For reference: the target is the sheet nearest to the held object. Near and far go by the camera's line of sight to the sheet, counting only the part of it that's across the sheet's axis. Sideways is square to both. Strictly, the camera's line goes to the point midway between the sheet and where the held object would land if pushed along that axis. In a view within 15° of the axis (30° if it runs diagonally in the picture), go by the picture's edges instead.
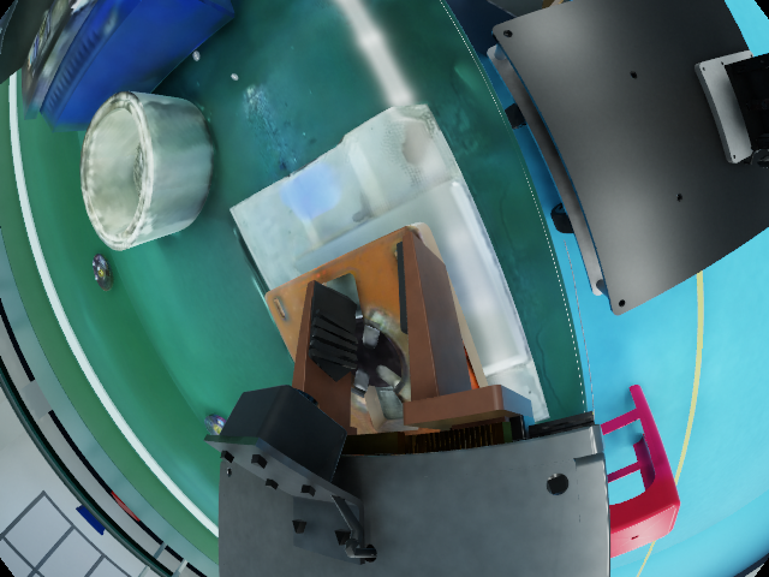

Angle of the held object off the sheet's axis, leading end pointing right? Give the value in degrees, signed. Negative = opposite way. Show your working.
Leading end at (378, 351)
10 mm back along its center line: (369, 359)
If it were straight, that would be at (373, 360)
The difference has a component of 4.4 px left
At about 1.96 px/mm, that's 4.4 / 1.96 = 2.2 mm
Its back end leans asin(2.2 / 10) = 13° that way, so its leading end points right
=> +13
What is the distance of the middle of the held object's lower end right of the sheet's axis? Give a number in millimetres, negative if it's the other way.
-0.7
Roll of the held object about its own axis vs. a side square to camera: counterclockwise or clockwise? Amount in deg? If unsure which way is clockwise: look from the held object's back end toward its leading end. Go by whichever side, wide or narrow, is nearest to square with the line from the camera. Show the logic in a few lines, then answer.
Across its leading end, its midline runs from (338, 257) to (414, 429)
Square to the camera, that would run from (310, 281) to (448, 418)
So it's rolled about 26° clockwise
=> 26 deg clockwise
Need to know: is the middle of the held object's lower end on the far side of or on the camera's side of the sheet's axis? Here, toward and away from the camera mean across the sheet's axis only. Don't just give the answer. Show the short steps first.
Leading end at (378, 351), sheet at (392, 322)
Gap along the axis ≈ 24.0 mm
Pushed straight on, it lands at (387, 330)
Its miss has a component of 9.5 px away from the camera
Scale that way ≈ 1.46 px/mm
Offset = 9.5 / 1.46 = 6.5 mm
=> Far side
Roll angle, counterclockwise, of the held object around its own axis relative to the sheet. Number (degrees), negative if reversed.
-1
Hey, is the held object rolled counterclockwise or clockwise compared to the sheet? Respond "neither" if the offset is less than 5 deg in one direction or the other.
neither
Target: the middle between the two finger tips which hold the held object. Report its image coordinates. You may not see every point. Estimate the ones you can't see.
(373, 275)
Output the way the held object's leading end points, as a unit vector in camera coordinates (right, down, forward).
[0.43, -0.28, 0.86]
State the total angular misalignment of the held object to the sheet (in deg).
13
